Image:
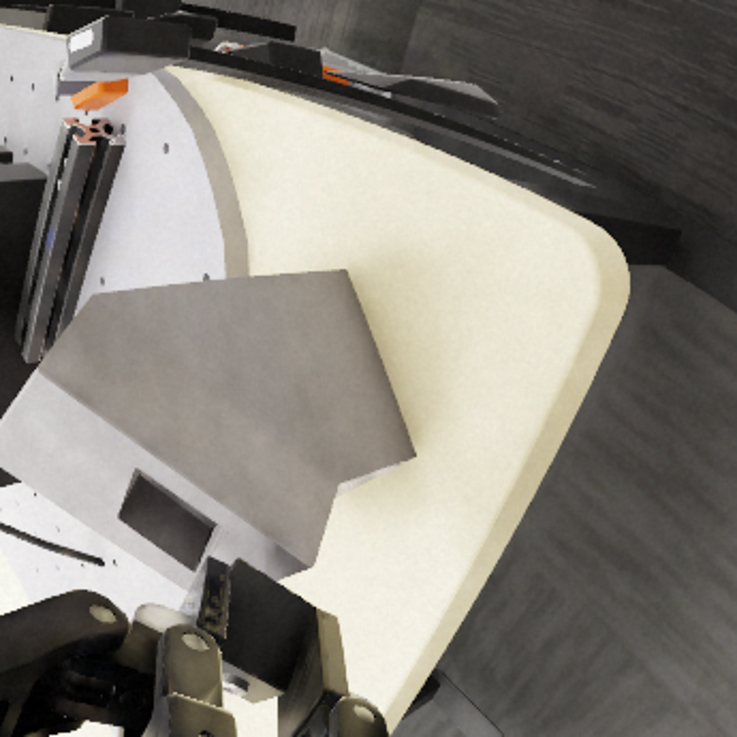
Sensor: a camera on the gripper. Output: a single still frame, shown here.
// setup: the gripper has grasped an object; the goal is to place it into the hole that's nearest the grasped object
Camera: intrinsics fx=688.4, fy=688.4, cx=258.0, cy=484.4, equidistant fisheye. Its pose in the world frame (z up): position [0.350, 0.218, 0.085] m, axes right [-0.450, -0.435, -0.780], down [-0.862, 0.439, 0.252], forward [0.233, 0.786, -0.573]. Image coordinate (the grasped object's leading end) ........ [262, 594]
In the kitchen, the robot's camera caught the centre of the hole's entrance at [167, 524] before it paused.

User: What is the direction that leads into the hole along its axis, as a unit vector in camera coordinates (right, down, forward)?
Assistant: [0.29, -0.76, 0.59]
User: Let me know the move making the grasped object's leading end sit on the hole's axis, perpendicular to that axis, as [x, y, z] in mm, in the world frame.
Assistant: [22.1, 10.5, 19.2]
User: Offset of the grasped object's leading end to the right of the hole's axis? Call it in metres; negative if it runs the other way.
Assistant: 0.0309
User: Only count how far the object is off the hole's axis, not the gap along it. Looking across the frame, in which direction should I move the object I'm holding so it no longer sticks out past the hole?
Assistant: To the left.
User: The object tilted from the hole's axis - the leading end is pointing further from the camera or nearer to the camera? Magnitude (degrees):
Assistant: Nearer, 5.6°
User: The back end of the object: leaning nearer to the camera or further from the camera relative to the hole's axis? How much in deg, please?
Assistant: Further, 5.6°
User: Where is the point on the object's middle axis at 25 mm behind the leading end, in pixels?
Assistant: [230, 679]
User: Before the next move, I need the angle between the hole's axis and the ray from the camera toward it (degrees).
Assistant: 60.2°
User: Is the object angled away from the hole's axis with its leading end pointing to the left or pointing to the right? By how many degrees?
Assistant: Right, 0.5°
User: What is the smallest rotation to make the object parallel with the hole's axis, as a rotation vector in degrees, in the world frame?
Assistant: [4, 1, 4]
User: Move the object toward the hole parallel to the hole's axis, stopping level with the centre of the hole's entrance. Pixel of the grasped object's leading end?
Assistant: [274, 560]
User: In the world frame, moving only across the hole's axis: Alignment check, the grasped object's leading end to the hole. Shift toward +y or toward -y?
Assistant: +y
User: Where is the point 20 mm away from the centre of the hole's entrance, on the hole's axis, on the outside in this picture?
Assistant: [140, 584]
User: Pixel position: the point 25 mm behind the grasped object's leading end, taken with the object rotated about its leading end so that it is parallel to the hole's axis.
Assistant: [233, 677]
